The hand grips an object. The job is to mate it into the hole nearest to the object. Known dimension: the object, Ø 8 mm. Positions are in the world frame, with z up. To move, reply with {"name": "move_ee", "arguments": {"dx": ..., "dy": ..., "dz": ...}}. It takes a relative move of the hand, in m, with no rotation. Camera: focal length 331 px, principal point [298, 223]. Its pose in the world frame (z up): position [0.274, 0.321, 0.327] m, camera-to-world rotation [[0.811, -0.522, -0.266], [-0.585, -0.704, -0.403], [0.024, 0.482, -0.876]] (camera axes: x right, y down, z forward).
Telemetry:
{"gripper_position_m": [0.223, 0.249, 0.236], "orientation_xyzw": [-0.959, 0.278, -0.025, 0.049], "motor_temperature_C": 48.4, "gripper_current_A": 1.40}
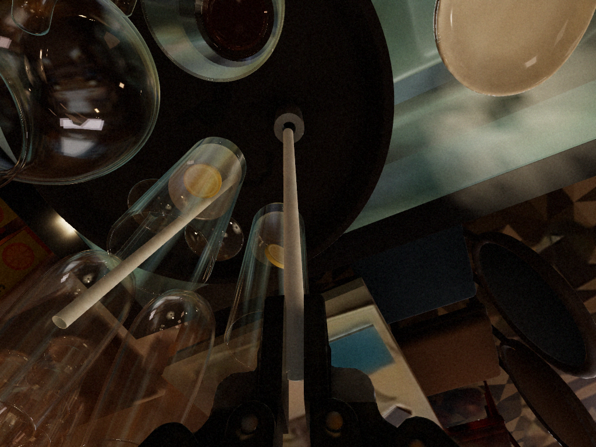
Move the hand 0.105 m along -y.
{"name": "move_ee", "arguments": {"dx": 0.000, "dy": -0.105, "dz": 0.000}}
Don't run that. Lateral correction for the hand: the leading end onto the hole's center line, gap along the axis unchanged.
{"name": "move_ee", "arguments": {"dx": 0.001, "dy": 0.001, "dz": 0.000}}
